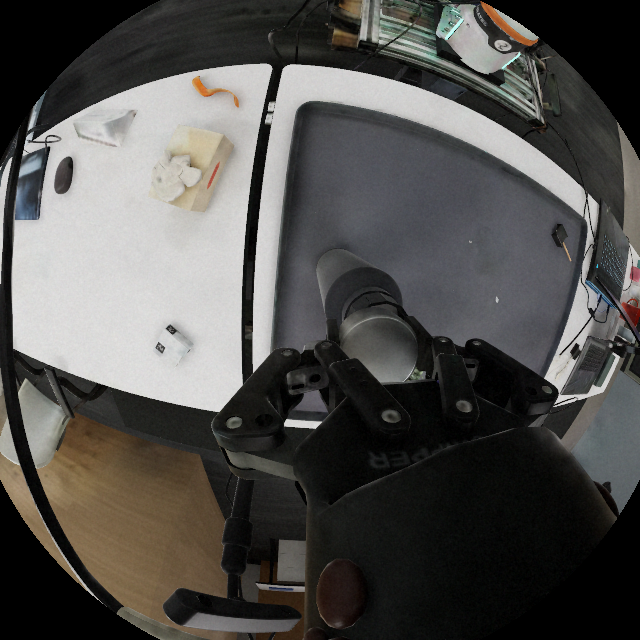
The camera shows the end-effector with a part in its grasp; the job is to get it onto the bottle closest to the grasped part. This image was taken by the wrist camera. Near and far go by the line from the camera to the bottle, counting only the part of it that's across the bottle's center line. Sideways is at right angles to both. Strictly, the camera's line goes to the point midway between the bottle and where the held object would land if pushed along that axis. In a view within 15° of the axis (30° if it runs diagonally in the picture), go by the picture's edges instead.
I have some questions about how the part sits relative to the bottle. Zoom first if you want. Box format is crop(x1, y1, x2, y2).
crop(310, 270, 450, 410)
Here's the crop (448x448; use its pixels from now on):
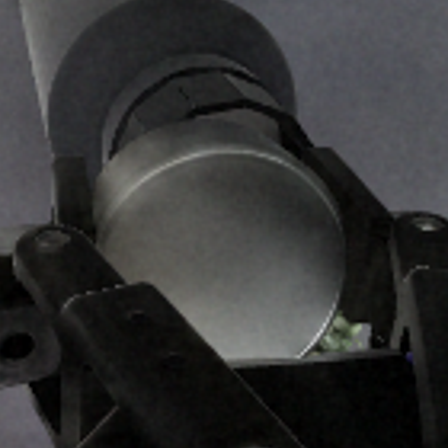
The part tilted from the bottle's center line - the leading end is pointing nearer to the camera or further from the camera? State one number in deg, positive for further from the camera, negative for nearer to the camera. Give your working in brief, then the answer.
If it were straight, the part would be seen about 30° from end-on
It's seen about 21° from end-on
Its rear end leans 30 - 21 = 9° nearer to the camera, so its leading end points further from the camera
So: 9
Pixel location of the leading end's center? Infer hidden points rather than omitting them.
(199,238)
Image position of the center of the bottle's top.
(230,196)
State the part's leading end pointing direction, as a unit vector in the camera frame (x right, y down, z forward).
[0.03, -0.22, 0.97]
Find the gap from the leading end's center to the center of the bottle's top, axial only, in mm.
8.8
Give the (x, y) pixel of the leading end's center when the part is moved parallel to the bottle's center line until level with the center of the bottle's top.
(189,219)
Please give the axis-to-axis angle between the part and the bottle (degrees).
9
